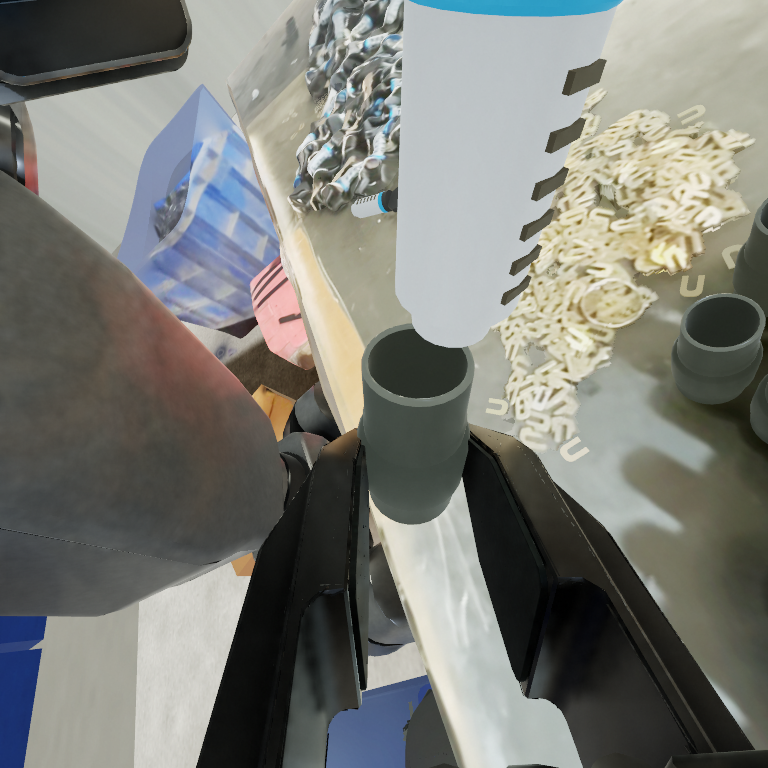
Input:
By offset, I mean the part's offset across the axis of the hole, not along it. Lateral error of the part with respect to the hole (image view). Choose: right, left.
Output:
Right
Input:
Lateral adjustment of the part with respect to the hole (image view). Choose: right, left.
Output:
Left
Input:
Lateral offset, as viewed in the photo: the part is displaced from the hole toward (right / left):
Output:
Right
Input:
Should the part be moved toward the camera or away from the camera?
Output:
away from the camera
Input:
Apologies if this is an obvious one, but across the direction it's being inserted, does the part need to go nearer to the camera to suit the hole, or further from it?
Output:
further
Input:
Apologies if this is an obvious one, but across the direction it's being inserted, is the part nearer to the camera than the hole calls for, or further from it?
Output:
nearer
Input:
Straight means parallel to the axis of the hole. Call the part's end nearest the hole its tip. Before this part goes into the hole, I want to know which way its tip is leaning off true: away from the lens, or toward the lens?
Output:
Away from the lens
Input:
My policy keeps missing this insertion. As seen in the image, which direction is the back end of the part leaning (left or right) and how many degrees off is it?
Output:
Right, 3 degrees
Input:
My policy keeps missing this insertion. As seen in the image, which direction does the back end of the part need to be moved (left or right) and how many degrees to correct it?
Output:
Left, 3 degrees
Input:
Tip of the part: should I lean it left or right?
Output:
Right.
